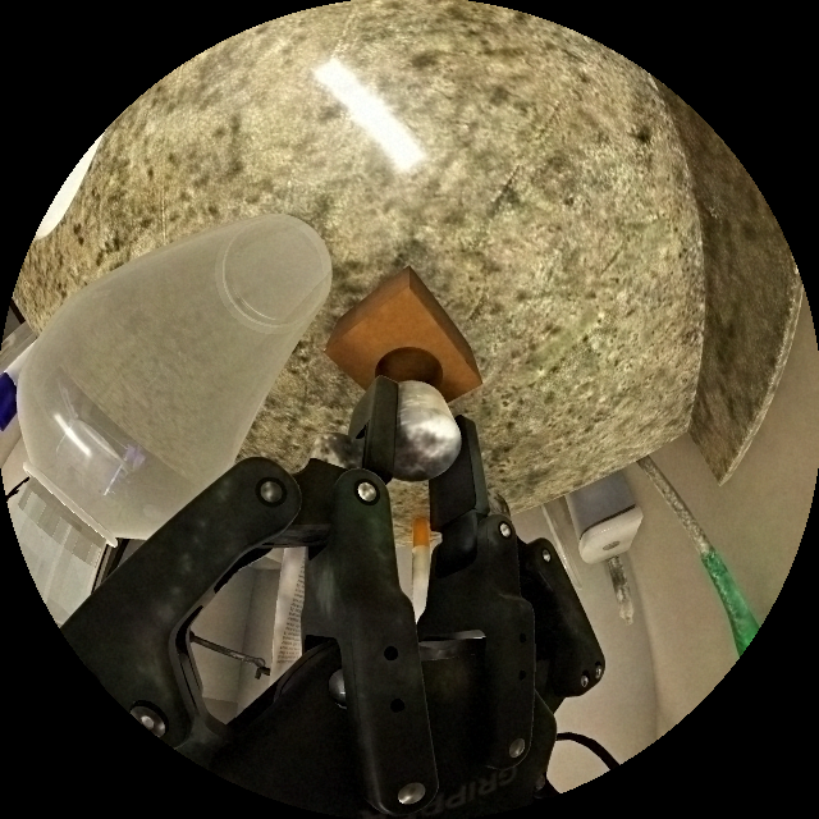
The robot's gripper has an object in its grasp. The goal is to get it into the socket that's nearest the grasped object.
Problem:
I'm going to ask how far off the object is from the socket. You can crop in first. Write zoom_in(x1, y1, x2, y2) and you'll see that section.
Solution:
zoom_in(300, 280, 500, 480)
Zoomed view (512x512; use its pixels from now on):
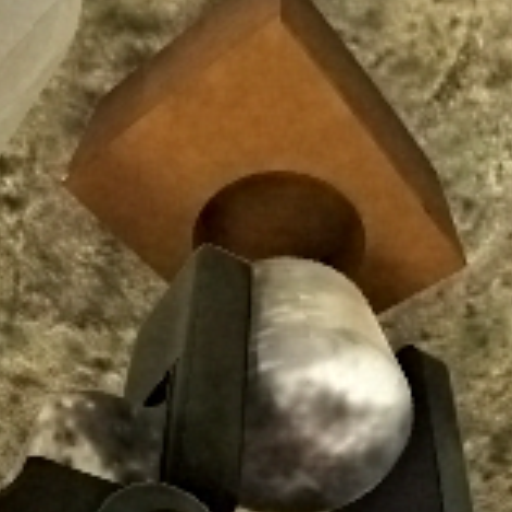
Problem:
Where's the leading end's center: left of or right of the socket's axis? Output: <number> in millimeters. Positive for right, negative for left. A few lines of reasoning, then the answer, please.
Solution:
Leading end at (279, 347), socket at (279, 246)
Gap along the axis ≈ 29.9 mm
Pushed straight in, it lands at (279, 228)
Its miss has a component of 0.5 px right
Scale that way ≈ 5.6 px/mm
Offset = 0.5 / 5.6 = 0.1 mm
Answer: 0.1
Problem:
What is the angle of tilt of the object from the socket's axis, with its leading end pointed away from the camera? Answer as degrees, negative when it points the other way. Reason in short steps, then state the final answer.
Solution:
Leading end at (279, 347)
20 mm back along its center line: (302, 432)
If it were straight, that would be at (280, 457)
The difference has a component of 21.4 px toward the camera
At about 4.95 px/mm, that's 21.4 / 4.95 = 4.3 mm
Its back end leans asin(4.3 / 20) = 12° that way, so its leading end points away from the camera
Answer: 12
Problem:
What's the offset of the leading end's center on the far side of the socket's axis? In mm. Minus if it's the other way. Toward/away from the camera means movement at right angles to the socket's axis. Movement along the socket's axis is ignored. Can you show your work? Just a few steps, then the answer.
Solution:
Leading end at (279, 347), socket at (279, 246)
Gap along the axis ≈ 29.9 mm
Pushed straight in, it lands at (279, 228)
Its miss has a component of 17.6 px toward the camera
Scale that way ≈ 4.57 px/mm
Offset = 17.6 / 4.57 = 3.9 mm
Answer: -3.9
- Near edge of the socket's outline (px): (278, 170)
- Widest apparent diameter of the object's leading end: 195 px
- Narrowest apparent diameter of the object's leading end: 165 px
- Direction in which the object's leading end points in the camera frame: [-0.14, -0.50, 0.85]
